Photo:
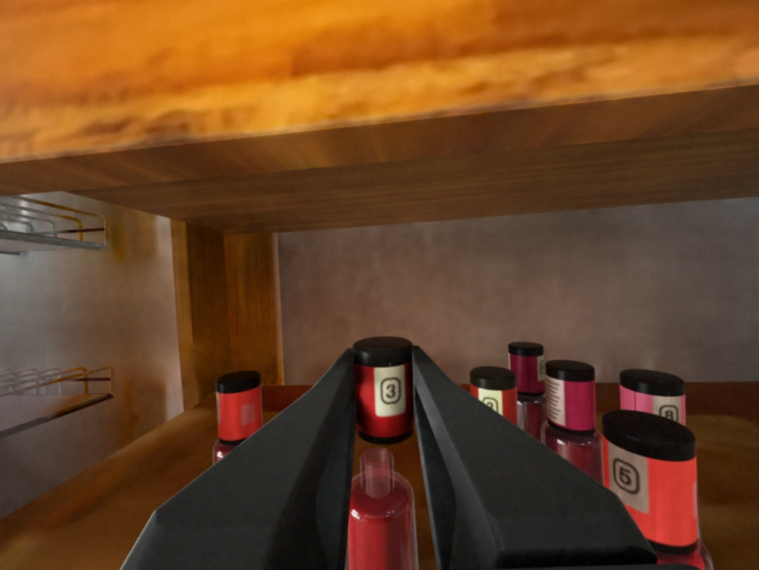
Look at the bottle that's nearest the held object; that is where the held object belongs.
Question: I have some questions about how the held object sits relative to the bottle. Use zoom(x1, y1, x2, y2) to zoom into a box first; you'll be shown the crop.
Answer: zoom(280, 330, 490, 540)
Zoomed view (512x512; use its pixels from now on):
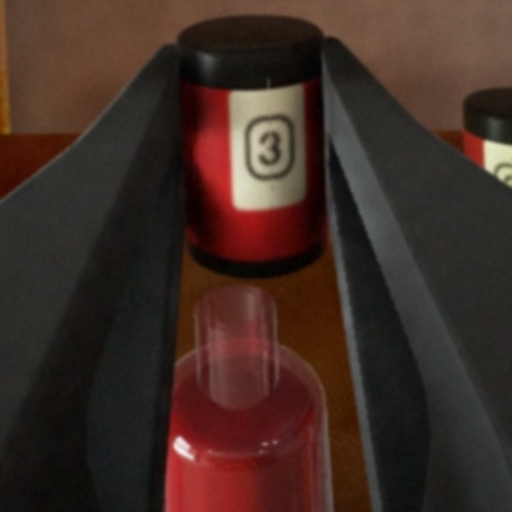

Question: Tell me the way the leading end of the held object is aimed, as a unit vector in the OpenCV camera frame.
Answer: [0.03, 1.00, 0.06]

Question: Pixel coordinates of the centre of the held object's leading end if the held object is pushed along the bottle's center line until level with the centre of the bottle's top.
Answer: (261, 331)

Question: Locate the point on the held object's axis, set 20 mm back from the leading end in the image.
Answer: (252, 107)

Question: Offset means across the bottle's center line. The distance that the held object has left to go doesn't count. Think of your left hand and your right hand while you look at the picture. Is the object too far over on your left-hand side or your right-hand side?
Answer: It's too far over on the right-hand side.

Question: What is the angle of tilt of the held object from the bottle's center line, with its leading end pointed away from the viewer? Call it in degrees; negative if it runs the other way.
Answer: +3

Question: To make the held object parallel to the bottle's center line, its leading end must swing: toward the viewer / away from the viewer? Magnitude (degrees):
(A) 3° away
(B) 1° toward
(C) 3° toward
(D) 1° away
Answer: C

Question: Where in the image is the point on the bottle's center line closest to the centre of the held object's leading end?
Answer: (231, 217)

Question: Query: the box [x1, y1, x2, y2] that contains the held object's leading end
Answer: [185, 202, 328, 279]

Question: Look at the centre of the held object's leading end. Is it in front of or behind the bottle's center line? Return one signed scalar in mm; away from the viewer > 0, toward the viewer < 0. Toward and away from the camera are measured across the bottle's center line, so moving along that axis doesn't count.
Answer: -7

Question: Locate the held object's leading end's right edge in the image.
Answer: (328, 234)

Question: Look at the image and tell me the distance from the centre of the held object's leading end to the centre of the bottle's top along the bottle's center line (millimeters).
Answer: 14 mm

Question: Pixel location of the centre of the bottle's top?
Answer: (235, 306)
